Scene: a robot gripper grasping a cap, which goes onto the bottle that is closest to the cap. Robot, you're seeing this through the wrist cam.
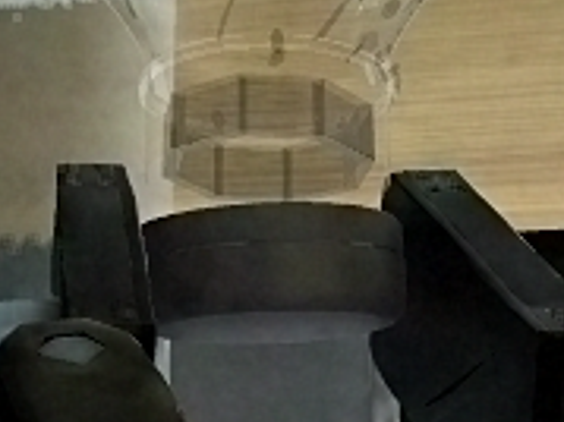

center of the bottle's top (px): [265, 170]
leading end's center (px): [262, 230]
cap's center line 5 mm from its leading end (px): [266, 280]
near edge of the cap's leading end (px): [263, 201]
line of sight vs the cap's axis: 79°
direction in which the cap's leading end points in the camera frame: [-0.01, -0.95, 0.31]
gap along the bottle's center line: 0.61 cm
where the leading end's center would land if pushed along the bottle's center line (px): [261, 171]
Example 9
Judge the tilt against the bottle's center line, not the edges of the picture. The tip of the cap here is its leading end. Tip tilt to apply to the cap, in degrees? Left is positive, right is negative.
-4°
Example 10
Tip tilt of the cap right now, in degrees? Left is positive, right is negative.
+4°
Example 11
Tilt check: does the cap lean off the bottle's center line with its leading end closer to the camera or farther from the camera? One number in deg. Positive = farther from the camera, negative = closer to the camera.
-7
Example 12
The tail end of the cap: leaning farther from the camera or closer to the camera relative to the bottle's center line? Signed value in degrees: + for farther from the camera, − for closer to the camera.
7
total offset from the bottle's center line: 0.06 cm
